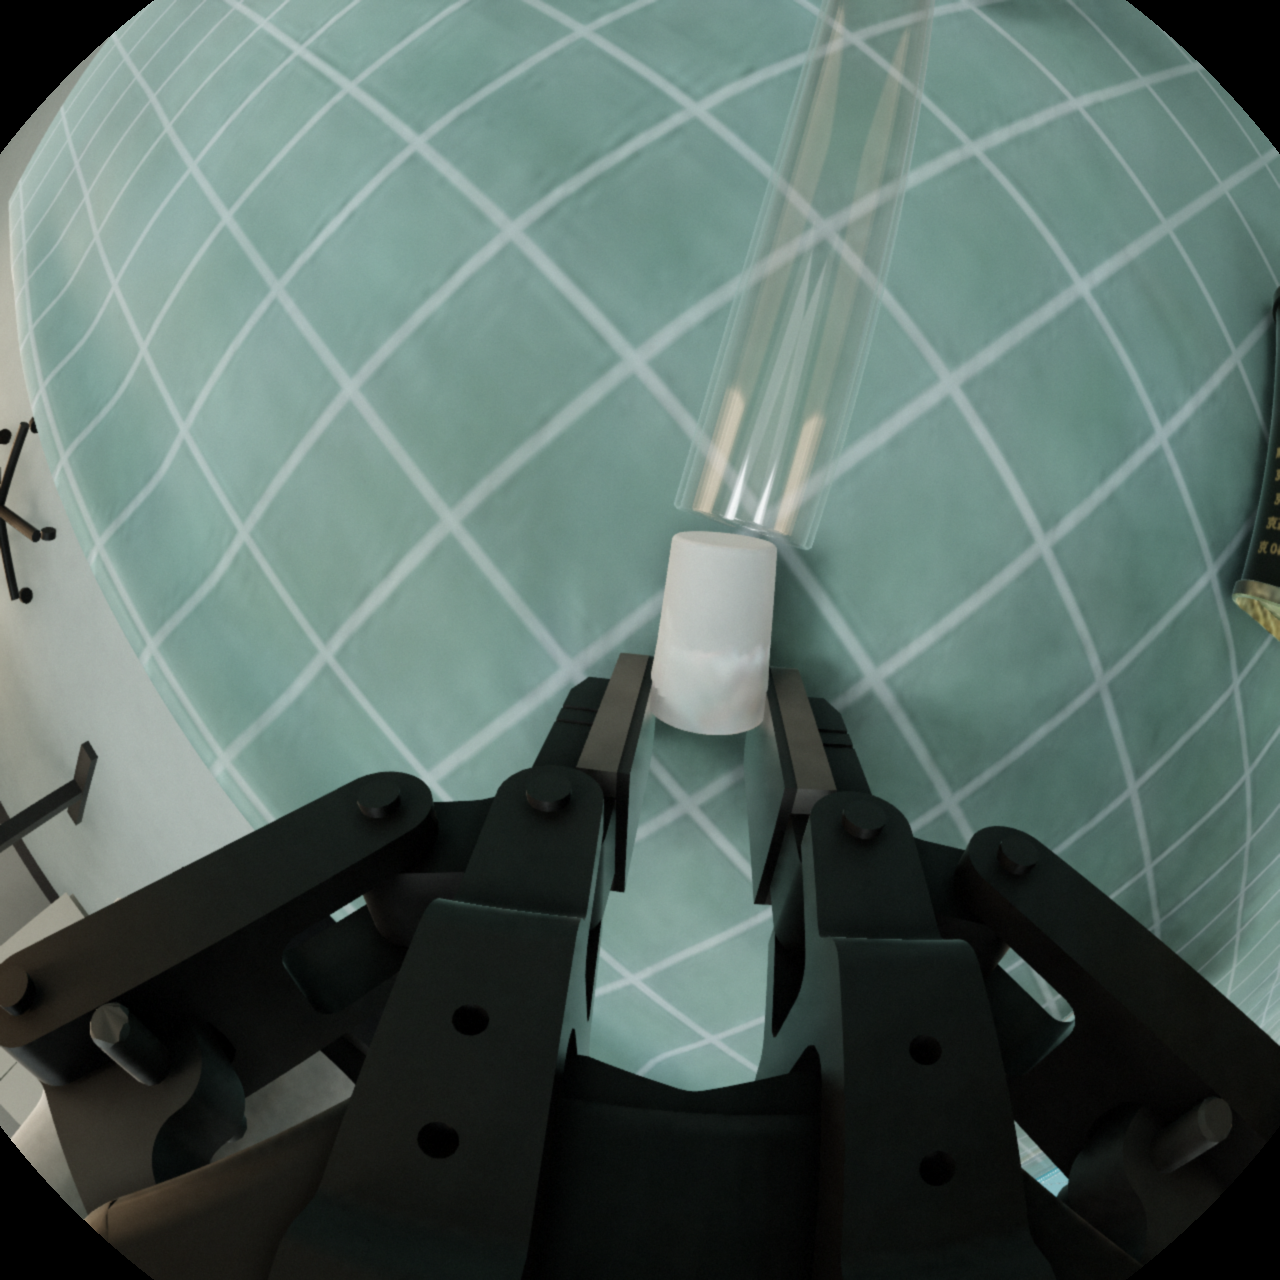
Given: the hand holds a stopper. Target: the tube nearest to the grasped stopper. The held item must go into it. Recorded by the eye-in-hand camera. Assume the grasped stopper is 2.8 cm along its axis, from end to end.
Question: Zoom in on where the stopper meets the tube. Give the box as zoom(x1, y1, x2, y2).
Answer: zoom(500, 450, 860, 810)
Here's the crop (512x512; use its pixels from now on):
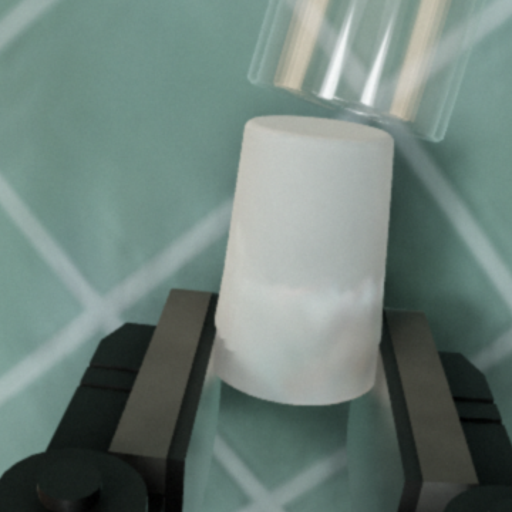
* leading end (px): [320, 126]
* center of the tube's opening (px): [344, 108]
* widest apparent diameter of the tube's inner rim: 187 px
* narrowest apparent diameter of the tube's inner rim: 8 px
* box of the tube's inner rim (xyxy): [255, 81, 433, 138]
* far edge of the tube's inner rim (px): [344, 105]
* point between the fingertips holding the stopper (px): [288, 393]
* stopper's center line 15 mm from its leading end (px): [306, 260]
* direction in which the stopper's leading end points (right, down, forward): [0.07, -0.94, -0.32]
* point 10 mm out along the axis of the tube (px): [314, 205]
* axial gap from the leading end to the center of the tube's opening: 2.8 mm
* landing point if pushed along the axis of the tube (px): [328, 100]
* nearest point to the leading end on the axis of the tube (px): [336, 136]
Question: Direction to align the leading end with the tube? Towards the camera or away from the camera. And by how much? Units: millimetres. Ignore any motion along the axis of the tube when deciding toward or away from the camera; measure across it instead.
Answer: Hard to tell from this view: probably between 16.0 mm towards and 3.0 mm towards. A closer look or another angle would help.
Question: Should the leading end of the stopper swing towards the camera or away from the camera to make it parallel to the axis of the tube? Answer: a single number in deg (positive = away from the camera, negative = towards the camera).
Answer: 4
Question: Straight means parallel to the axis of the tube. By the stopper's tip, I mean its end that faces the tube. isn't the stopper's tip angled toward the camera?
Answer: yes
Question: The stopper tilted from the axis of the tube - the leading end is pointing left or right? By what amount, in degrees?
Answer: 11° left
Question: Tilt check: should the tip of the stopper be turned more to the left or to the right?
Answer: right
